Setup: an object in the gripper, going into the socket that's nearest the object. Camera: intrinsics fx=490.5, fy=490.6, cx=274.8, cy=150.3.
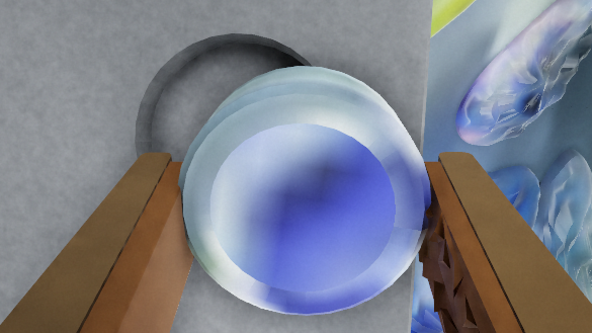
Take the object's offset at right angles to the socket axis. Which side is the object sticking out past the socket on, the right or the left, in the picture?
right
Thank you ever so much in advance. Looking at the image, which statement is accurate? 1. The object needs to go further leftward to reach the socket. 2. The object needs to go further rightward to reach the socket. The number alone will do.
1
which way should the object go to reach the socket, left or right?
left
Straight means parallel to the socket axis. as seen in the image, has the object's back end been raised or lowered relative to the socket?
it's been lowered.
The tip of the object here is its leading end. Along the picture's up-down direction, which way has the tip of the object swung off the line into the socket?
Upward
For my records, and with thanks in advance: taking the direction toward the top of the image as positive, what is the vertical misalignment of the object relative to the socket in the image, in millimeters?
-5 mm
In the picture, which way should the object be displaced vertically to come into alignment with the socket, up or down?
Up
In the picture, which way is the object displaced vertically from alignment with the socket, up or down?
Down
